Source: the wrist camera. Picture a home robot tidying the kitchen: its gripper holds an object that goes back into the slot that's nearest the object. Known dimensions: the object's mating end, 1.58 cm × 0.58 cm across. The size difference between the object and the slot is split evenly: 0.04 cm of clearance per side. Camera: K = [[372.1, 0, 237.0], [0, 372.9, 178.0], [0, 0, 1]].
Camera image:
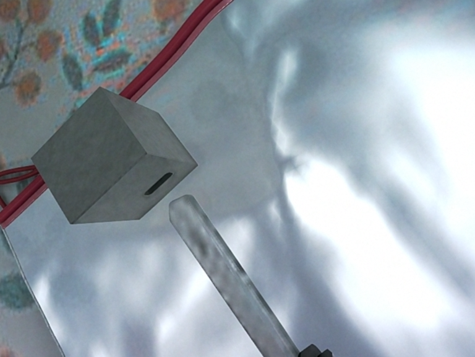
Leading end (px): (174,199)
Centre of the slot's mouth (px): (158,184)
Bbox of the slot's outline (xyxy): [144, 172, 172, 195]
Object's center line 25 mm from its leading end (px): (205,243)
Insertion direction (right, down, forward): [-0.59, -0.76, 0.25]
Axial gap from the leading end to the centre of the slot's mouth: 11.3 mm
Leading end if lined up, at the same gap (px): (171,202)
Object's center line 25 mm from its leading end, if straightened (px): (205,243)
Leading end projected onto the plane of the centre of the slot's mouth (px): (161,180)

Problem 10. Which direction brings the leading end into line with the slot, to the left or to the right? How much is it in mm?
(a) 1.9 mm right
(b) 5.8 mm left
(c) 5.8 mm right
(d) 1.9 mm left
d

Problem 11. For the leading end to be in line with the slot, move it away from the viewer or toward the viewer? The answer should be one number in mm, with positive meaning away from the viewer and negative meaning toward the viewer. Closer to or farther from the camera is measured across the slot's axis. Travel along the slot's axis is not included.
1.8

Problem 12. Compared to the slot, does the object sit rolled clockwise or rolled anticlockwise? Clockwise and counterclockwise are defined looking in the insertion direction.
Anticlockwise

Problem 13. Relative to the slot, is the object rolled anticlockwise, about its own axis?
Yes
